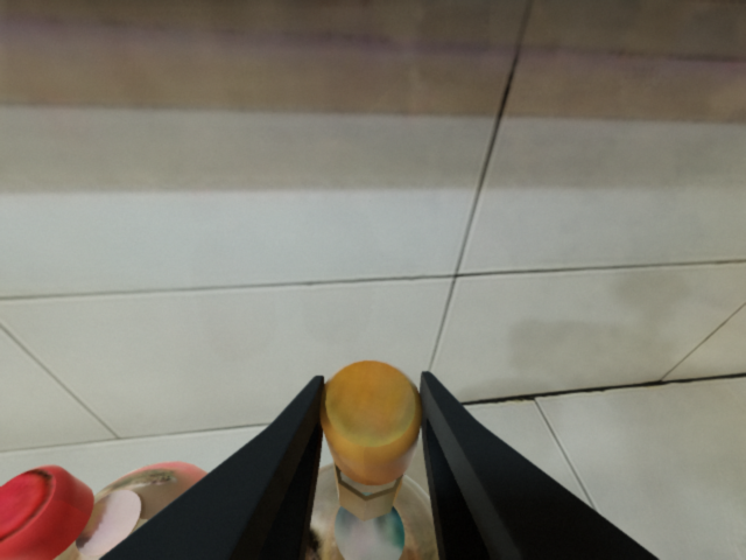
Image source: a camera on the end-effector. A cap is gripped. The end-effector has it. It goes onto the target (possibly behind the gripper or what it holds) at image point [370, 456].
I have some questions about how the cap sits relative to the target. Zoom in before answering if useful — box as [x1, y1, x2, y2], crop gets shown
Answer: [260, 360, 460, 560]
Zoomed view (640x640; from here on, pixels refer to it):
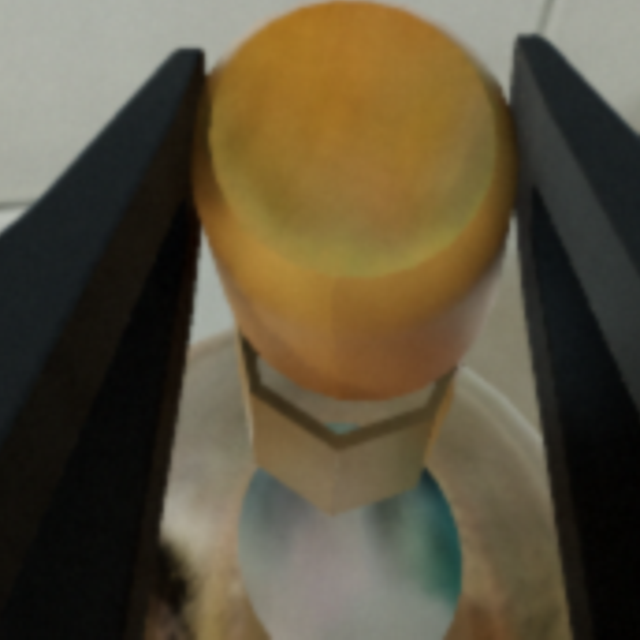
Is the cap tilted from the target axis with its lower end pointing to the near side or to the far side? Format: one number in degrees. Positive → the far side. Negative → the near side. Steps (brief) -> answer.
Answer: If it were straight, the cap would be seen about 24° from end-on
It's seen about 21° from end-on
Its top leans 24 - 21 = 3° to the near side, so its lower end points to the far side
So: 3
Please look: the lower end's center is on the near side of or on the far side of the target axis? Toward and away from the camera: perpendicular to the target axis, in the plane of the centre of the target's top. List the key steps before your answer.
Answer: Lower end at (359, 238), target at (352, 306)
Gap along the axis ≈ 3.3 mm
Pushed straight on, it lands at (358, 251)
Its miss has a component of 55.9 px to the far side
Scale that way ≈ 8.84 px/mm
Offset = 55.9 / 8.84 = 6.3 mm
So: Far side
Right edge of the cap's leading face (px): (502, 255)
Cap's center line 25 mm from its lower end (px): (367, 142)
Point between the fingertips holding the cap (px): (357, 88)
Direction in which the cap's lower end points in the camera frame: [-0.03, 0.72, 0.69]
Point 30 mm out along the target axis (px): (364, 181)
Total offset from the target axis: 6.3 mm
